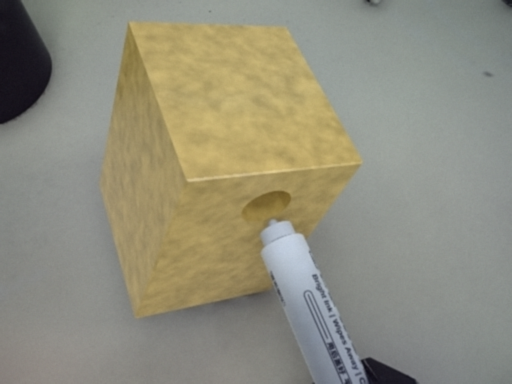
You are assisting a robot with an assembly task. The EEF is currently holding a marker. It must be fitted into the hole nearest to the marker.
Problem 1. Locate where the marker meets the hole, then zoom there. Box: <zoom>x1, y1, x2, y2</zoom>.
<zoom>190, 114, 460, 384</zoom>
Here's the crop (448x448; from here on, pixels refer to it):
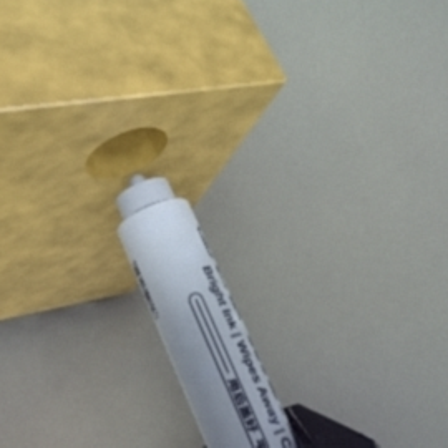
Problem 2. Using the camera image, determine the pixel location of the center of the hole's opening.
(126, 153)
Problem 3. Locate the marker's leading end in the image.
(134, 175)
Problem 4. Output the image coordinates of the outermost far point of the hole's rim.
(134, 171)
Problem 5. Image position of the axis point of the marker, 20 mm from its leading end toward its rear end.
(179, 278)
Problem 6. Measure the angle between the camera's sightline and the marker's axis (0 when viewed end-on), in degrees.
71.3
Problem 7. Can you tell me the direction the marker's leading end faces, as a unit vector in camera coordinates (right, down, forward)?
[-0.37, -0.85, 0.37]
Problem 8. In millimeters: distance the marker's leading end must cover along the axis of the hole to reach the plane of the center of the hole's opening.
2 mm
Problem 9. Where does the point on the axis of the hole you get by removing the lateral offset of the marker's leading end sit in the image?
(131, 165)
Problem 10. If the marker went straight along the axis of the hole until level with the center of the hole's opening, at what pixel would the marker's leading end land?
(129, 164)
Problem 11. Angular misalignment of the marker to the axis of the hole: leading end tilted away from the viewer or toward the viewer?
toward
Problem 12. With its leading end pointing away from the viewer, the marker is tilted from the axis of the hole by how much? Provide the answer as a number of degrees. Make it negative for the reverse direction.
-7.1
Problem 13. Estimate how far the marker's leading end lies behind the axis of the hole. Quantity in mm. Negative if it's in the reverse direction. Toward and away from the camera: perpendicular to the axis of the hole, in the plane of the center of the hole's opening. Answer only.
4
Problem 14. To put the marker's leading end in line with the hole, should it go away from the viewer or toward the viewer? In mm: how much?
4 mm toward
